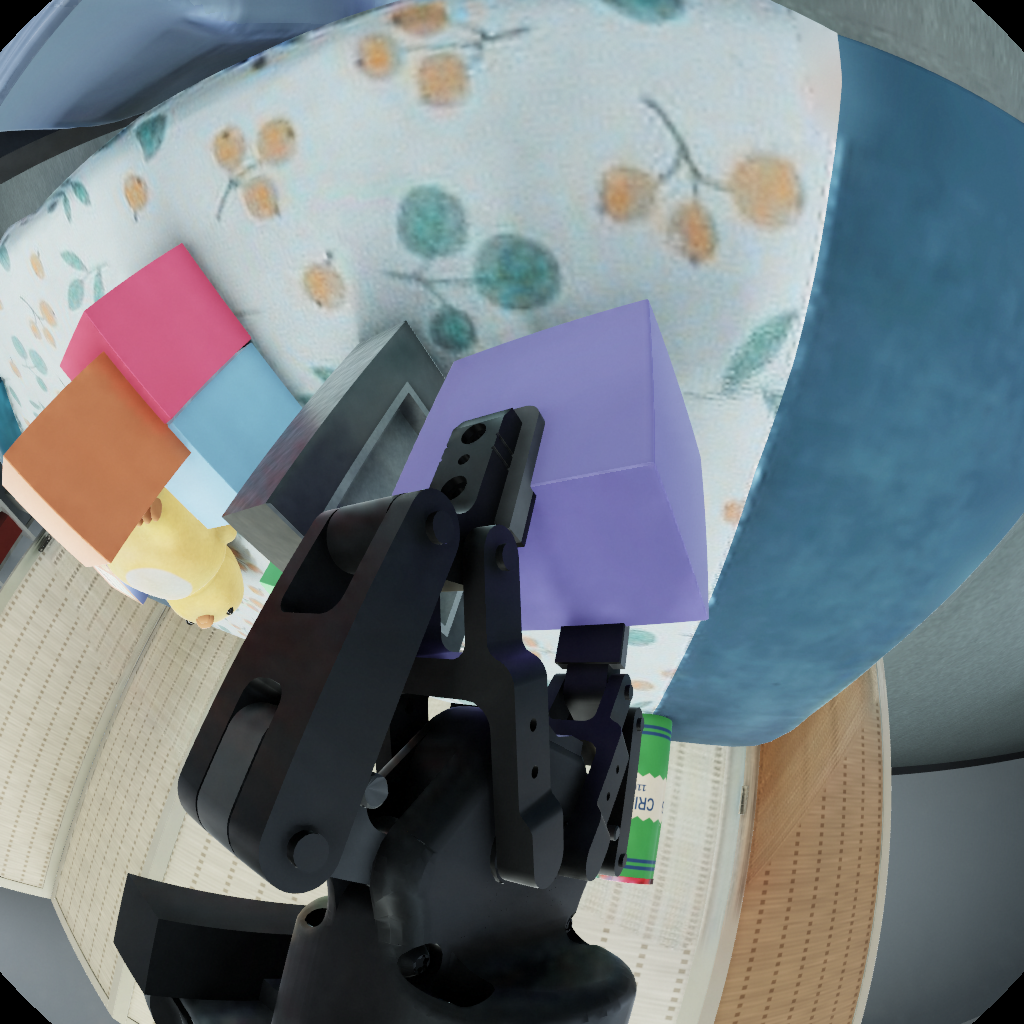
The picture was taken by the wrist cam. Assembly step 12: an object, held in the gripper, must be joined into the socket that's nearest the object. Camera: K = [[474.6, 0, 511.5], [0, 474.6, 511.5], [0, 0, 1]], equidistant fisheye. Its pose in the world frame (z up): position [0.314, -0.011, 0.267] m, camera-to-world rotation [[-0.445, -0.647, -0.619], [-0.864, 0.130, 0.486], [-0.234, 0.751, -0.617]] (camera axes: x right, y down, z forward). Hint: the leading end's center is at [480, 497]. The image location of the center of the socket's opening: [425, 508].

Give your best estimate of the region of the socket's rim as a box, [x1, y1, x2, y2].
[331, 392, 488, 626]
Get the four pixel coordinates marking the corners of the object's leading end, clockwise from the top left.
[453, 361], [539, 486], [508, 631], [381, 515]
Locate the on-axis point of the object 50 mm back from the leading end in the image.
[618, 471]
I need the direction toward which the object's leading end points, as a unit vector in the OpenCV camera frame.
[-0.86, 0.14, 0.48]
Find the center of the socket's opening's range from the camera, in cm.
19.8 cm
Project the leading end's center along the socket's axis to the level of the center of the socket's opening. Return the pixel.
[403, 511]
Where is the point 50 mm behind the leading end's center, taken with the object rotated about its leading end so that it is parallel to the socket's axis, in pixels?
[618, 473]
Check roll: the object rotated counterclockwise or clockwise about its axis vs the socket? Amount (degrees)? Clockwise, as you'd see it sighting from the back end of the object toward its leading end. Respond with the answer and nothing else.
Counterclockwise, 4°
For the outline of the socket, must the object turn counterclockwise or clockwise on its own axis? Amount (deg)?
Clockwise, 4°
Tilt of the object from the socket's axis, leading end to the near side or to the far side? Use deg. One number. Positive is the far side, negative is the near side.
0
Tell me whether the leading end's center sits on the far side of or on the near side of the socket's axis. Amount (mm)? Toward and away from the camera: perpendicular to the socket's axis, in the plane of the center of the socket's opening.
Near side, 13.5 mm
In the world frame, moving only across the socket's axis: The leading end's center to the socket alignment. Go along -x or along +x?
-x
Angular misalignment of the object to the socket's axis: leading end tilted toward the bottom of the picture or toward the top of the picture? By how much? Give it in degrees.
Down, 1°
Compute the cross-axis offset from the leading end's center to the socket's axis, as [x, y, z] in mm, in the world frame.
[-9.6, 0.0, -9.6]
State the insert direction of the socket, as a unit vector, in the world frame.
[0.00, 1.00, 0.00]
